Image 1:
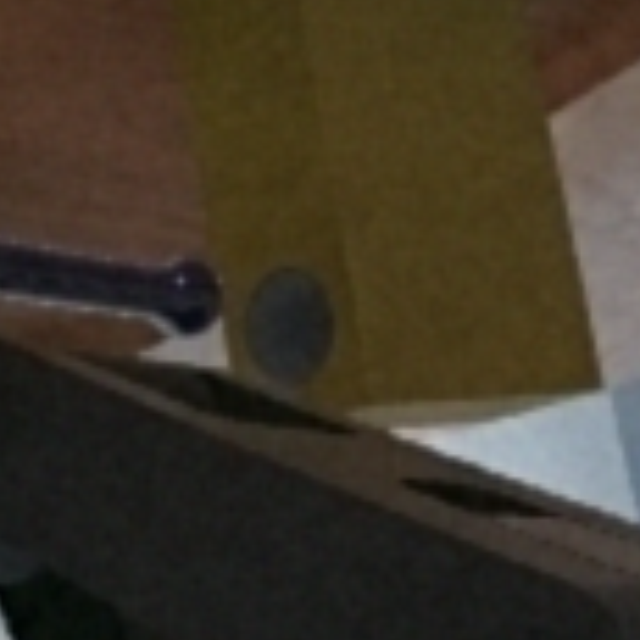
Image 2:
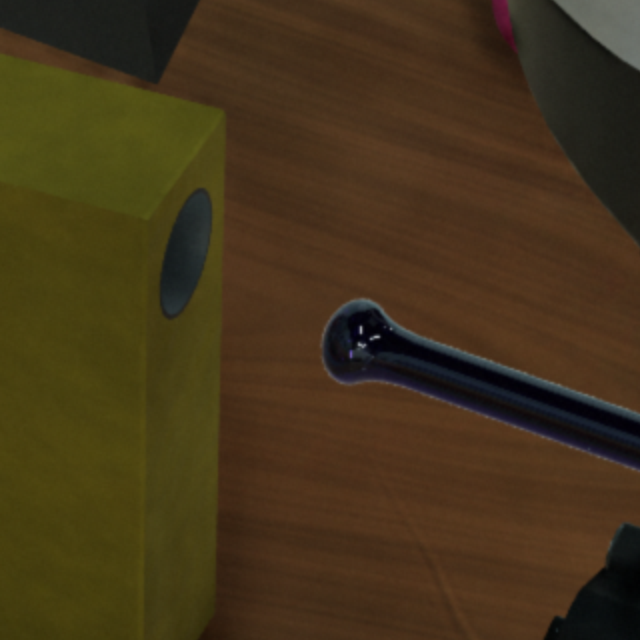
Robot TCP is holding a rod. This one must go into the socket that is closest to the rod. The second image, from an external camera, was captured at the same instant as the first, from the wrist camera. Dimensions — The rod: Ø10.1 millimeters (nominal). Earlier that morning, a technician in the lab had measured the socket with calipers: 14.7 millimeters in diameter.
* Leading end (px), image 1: x=208, y=300
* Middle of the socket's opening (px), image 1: x=288, y=327
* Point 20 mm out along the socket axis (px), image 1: x=181, y=325
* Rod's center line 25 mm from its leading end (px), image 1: x=55, y=277
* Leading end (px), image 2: x=325, y=331
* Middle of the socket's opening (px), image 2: x=186, y=253
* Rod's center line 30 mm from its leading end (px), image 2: x=567, y=416
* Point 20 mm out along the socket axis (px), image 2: x=344, y=295
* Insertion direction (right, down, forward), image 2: [-0.91, -0.24, 0.33]
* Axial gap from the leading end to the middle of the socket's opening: 19.5 mm
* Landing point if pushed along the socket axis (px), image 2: x=170, y=289
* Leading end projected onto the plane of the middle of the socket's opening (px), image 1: x=311, y=304
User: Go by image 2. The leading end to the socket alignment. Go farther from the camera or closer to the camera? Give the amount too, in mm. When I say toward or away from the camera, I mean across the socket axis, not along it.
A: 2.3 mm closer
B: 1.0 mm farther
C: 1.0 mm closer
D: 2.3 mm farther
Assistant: D
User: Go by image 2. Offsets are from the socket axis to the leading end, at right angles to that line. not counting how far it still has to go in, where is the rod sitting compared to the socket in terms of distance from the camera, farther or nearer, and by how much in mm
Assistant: nearer, 2.3 mm
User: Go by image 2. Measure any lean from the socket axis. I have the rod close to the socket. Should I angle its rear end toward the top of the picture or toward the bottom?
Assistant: Top
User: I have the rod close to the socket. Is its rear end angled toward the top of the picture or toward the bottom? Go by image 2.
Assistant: Bottom
